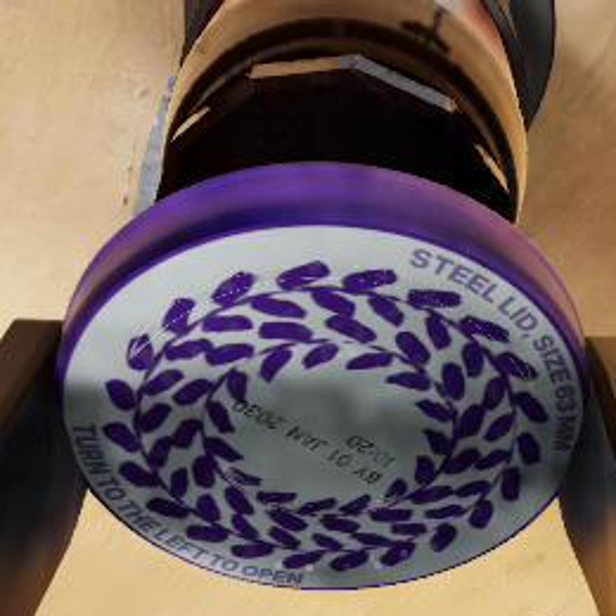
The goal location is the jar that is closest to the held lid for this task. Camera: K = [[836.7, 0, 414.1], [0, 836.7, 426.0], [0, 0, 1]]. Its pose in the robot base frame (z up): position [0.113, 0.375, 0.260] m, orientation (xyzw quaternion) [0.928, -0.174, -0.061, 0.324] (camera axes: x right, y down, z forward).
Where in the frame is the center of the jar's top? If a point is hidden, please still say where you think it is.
[333, 256]
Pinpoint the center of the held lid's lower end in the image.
[330, 394]
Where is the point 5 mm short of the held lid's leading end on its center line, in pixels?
[330, 421]
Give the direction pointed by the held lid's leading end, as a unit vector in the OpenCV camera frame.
[-0.05, -0.71, 0.70]
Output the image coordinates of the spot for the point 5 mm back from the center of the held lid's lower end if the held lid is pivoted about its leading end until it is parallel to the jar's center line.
[327, 418]
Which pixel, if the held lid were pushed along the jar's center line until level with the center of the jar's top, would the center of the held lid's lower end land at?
[348, 262]
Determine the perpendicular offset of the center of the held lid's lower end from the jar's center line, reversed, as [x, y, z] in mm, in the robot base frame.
[-2.0, 1.8, 0.0]
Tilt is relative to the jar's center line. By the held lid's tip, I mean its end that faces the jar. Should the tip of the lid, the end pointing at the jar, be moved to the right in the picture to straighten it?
Yes
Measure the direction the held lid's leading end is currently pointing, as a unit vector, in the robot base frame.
[0.00, 0.13, -0.99]
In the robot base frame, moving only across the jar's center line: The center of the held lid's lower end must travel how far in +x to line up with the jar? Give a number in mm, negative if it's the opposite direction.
-2
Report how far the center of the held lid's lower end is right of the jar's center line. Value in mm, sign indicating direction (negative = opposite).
3
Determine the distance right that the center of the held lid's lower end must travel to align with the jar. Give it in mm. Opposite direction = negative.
-3
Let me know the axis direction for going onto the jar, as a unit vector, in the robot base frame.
[0.00, 0.00, -1.00]
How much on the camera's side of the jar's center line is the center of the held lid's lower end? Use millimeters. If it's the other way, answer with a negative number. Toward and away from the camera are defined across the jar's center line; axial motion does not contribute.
-1
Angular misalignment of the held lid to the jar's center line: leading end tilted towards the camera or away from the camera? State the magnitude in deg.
towards, 6.4°
